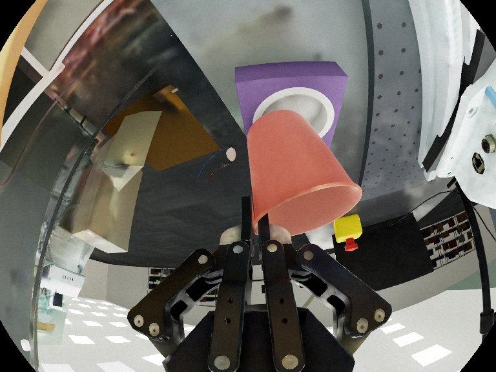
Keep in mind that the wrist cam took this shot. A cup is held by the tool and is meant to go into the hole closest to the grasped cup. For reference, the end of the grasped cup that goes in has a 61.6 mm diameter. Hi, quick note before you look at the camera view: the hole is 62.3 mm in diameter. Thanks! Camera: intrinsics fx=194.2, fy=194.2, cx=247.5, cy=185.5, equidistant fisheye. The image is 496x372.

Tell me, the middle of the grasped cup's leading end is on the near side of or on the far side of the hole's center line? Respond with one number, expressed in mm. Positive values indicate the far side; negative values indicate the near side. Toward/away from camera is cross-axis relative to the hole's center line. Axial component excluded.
4.2

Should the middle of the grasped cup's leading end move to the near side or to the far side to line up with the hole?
near side

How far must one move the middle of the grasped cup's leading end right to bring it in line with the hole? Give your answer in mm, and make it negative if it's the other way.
17.7

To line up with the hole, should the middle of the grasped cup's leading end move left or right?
right

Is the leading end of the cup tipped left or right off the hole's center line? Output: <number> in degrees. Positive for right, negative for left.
-8

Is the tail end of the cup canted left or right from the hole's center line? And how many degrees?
8 deg right

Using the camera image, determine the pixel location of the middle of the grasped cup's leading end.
(277, 133)

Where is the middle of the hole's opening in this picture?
(294, 122)

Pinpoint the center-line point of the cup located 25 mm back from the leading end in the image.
(285, 153)

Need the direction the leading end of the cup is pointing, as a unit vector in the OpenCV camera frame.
[-0.19, -0.83, 0.52]

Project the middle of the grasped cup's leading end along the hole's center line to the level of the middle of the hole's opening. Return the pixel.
(276, 129)
